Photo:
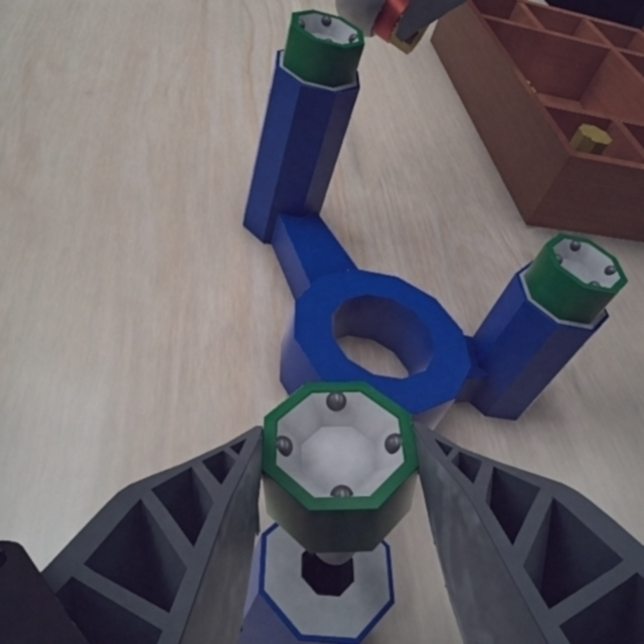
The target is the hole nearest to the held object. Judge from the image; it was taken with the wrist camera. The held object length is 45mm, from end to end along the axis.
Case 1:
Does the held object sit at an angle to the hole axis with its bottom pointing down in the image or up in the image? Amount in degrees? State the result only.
down, 3 degrees

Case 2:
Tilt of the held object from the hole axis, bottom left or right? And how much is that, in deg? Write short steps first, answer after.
Bottom at (334, 546)
30 mm back along its center line: (337, 480)
If it were straight, that would be at (372, 490)
The difference has a component of 34.1 px left
At about 4.53 px/mm, that's 34.1 / 4.53 = 7.5 mm
Its upper end leans asin(7.5 / 30) = 14° that way, so its bottom points right
Final answer: right, 14 degrees

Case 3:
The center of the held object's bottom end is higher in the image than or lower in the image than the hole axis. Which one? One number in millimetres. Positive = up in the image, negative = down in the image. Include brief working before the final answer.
Bottom at (334, 546), hole at (327, 567)
Gap along the axis ≈ 12.3 mm
Pushed straight in, it lands at (322, 564)
Its miss has a component of 2.4 px up in the image
Scale that way ≈ 3.84 px/mm
Offset = 2.4 / 3.84 = 0.6 mm
Final answer: 0.6

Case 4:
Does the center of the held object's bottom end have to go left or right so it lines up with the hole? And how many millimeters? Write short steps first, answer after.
Bottom at (334, 546), hole at (327, 567)
Gap along the axis ≈ 12.3 mm
Pushed straight in, it lands at (322, 564)
Its miss has a component of 5.4 px left
Scale that way ≈ 3.71 px/mm
Offset = 5.4 / 3.71 = 1.5 mm
Final answer: right, 1.5 mm
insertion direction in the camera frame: [-0.25, 0.66, 0.71]
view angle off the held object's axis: 26 degrees
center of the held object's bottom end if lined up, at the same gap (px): (340, 549)
